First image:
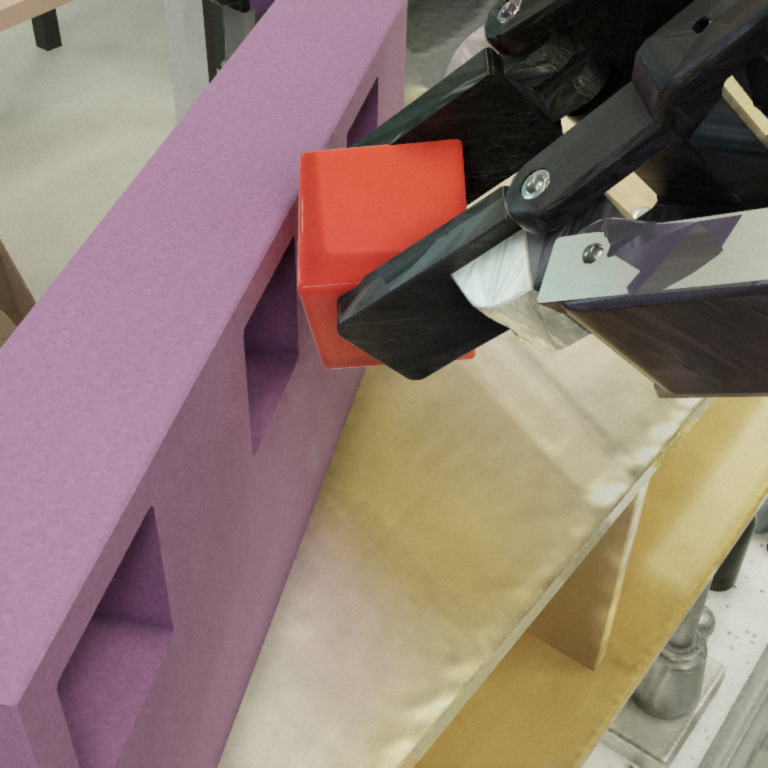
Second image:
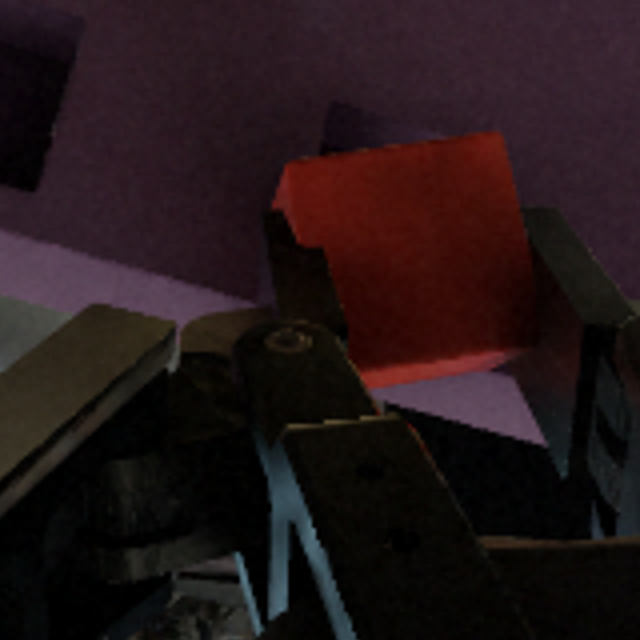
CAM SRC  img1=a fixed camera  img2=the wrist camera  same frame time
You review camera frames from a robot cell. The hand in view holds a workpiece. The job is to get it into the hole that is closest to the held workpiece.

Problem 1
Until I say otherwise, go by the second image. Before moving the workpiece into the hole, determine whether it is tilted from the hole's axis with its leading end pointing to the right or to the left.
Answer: Right
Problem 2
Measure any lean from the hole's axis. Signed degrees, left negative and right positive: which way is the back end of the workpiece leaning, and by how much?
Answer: -13°
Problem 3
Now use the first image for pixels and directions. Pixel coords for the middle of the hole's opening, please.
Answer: [273, 345]
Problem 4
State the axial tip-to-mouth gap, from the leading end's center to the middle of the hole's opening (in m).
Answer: 0.0066 m
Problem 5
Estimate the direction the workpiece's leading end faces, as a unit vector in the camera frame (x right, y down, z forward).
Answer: [-0.99, 0.07, 0.08]
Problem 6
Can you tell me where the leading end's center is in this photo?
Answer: [310, 263]
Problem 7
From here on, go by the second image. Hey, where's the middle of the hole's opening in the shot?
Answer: [404, 210]
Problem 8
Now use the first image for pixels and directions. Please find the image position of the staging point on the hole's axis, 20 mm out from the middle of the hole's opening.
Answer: [375, 361]
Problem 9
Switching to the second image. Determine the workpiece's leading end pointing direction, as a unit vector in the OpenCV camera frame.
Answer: [-0.06, 0.26, 0.96]
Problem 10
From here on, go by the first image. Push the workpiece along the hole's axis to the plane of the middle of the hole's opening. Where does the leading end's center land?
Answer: [276, 258]
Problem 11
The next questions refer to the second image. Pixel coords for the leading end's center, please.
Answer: [378, 291]
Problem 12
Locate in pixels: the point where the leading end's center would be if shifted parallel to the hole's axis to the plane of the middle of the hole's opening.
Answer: [362, 301]
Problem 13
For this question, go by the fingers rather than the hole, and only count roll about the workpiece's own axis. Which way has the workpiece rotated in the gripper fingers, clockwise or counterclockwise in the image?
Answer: Counterclockwise
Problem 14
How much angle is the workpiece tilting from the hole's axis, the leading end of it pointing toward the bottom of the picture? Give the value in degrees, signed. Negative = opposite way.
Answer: -5
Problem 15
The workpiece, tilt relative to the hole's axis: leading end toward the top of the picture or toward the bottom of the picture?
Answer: Up
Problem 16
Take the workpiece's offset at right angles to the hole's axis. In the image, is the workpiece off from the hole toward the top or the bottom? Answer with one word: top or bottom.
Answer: bottom
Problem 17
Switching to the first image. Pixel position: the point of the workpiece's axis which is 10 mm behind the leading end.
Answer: [364, 259]
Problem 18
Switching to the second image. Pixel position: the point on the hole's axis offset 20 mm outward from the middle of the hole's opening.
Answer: [458, 167]
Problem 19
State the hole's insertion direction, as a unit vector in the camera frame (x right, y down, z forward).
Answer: [-0.28, 0.33, 0.90]
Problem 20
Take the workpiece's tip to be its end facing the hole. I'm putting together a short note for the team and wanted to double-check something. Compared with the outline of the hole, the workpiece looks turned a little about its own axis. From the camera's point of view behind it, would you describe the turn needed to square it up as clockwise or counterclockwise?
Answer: Clockwise
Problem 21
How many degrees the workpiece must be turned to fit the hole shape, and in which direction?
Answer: 22° clockwise
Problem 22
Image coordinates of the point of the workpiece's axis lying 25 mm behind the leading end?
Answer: [410, 256]
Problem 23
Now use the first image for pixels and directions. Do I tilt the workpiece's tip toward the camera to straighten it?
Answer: No.
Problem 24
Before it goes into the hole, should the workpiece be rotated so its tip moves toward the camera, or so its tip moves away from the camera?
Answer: It should be rotated so its tip moves away from the camera.
